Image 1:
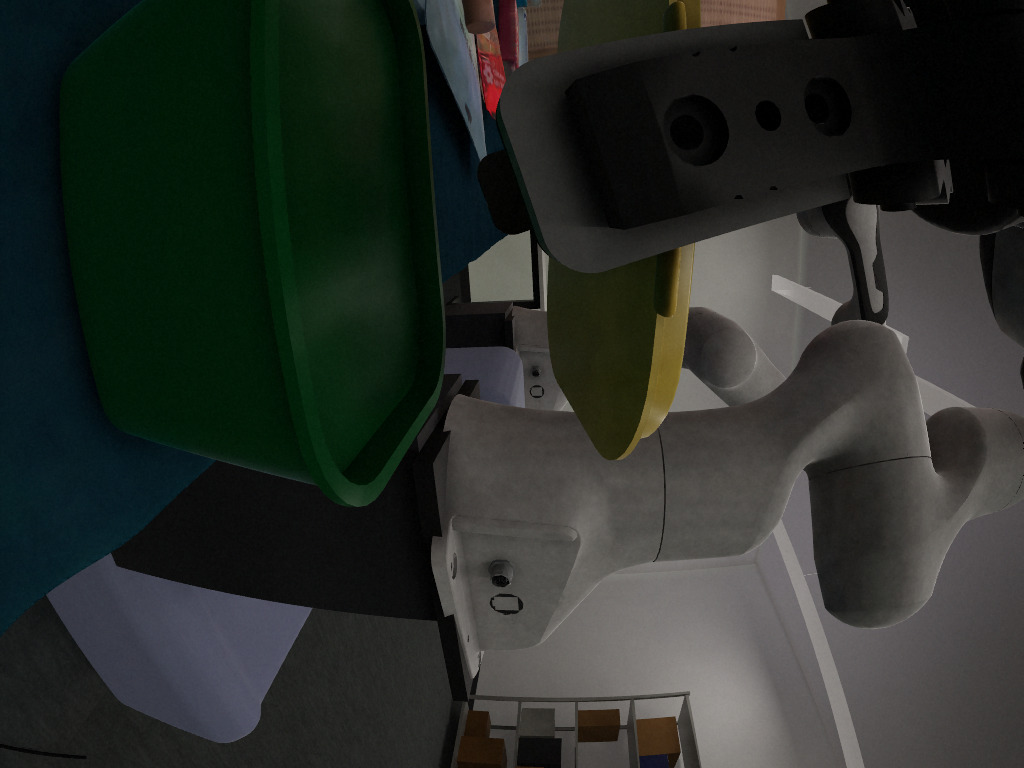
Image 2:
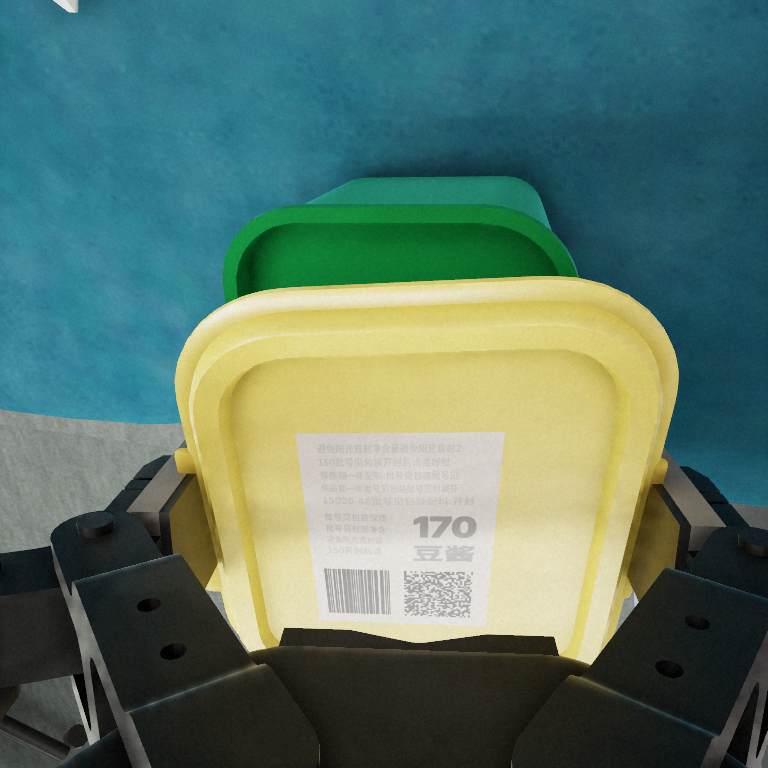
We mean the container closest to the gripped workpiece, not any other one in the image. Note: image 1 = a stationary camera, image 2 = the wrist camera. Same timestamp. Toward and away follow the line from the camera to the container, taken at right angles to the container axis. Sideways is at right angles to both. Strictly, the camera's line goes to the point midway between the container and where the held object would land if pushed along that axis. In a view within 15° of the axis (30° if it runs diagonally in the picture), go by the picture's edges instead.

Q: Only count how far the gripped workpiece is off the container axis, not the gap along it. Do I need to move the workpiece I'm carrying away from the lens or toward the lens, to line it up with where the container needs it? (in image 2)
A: I need to move it away from the lens.
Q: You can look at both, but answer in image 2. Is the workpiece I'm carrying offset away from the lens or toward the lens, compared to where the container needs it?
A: It's offset toward the lens.
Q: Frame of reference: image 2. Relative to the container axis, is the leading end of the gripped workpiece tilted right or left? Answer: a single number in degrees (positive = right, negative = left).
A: -11
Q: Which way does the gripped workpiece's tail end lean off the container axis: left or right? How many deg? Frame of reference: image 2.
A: 11° right
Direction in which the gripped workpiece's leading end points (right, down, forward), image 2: [0.05, -0.61, 0.79]
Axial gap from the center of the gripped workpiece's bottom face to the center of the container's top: 34 mm
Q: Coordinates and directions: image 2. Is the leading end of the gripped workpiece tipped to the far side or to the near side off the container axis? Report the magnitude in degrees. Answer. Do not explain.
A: 3° to the near side
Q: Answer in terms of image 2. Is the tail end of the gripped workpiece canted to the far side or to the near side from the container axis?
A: Far side
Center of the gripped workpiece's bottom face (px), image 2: [417, 516]
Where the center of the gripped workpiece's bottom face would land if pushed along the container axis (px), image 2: [447, 407]
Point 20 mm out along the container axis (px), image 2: [372, 470]
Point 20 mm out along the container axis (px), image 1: [502, 175]
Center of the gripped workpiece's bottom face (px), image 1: [587, 158]
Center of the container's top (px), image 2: [394, 413]
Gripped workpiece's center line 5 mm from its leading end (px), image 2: [416, 538]
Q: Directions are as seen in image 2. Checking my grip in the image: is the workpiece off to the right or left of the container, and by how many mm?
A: Right, 10 mm
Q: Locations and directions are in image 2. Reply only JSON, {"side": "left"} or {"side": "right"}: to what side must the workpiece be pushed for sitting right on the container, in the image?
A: {"side": "left"}
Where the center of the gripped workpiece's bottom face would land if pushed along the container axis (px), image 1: [402, 172]
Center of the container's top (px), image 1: [384, 186]
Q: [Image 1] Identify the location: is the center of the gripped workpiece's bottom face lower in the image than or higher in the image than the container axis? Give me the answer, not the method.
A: Higher
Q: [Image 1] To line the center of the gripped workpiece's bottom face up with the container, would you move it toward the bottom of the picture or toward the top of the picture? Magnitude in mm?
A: 2 mm down
